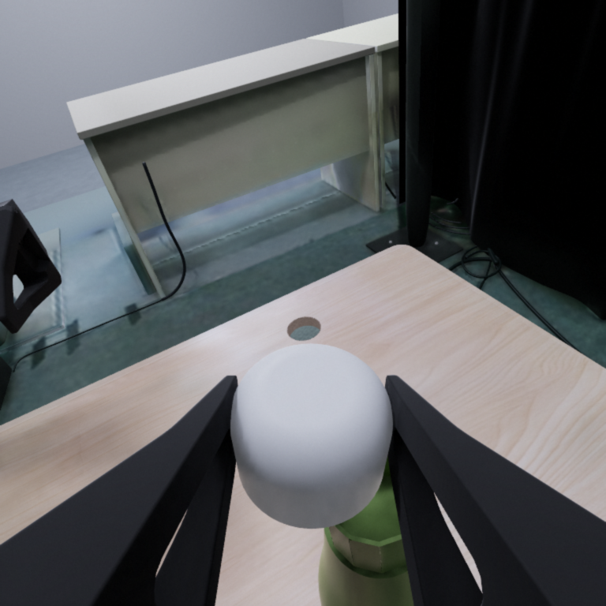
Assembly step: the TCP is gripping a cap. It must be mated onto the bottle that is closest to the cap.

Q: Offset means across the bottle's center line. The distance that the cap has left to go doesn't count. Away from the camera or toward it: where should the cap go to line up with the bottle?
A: Away from it
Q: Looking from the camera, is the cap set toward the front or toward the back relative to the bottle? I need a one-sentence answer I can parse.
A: It is set toward the front.
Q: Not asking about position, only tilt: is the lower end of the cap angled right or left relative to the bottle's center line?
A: left
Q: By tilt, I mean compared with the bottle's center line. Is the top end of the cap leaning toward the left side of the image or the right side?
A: Right side
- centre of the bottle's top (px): (372, 486)
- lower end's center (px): (310, 452)
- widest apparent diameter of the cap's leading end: 147 px
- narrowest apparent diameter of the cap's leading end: 135 px
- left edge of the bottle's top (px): (318, 495)
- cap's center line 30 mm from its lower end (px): (312, 387)
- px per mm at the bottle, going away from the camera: 2.9
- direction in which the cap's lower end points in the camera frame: [0.00, 0.77, 0.64]
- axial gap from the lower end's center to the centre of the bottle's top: 31 mm
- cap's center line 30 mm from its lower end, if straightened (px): (293, 389)
